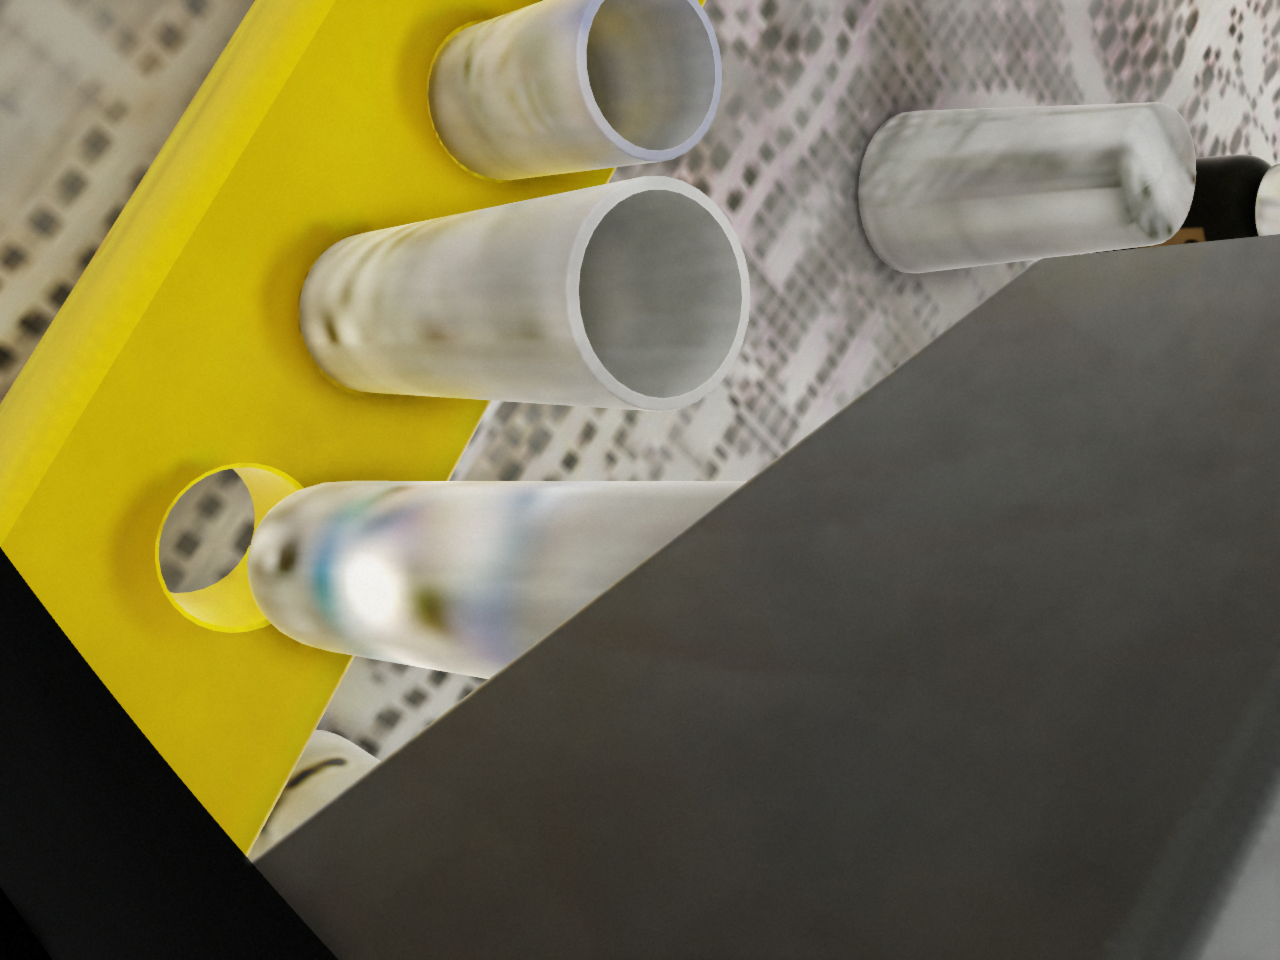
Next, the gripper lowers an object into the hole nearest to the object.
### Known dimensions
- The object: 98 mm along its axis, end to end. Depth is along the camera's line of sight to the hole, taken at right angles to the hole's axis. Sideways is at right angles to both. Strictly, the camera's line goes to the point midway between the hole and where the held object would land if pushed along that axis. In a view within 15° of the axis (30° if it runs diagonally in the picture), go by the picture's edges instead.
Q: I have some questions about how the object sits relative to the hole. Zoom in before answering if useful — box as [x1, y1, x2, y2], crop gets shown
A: [60, 330, 690, 960]
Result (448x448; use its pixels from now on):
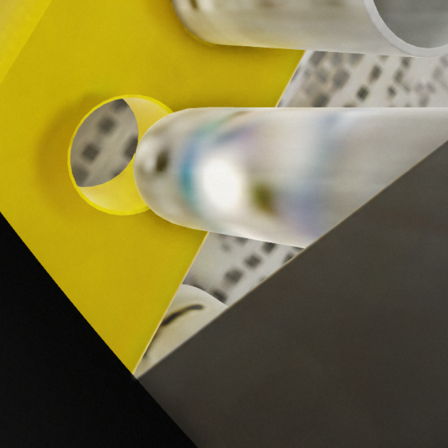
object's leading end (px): (170, 165)
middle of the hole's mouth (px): (130, 155)
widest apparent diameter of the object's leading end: 97 px
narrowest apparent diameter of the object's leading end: 83 px
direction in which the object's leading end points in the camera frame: [-0.75, -0.01, 0.66]
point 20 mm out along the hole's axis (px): (190, 181)
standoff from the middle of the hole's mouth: 5.9 mm
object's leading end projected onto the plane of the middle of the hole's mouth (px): (154, 158)
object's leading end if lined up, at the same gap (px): (146, 162)
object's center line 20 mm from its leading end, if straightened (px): (238, 193)
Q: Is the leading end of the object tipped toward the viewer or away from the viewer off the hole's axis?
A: toward
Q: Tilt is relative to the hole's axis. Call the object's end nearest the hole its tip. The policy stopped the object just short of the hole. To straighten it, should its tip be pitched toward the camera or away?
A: Its tip should be pitched away from the camera.
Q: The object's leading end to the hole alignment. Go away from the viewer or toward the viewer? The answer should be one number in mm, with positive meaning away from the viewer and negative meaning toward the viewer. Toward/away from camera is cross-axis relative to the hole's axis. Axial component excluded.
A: -3.4
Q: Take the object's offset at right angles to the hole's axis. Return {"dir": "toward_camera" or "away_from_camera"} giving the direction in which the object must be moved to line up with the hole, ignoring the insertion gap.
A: {"dir": "toward_camera"}
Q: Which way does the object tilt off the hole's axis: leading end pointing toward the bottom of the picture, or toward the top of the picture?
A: down
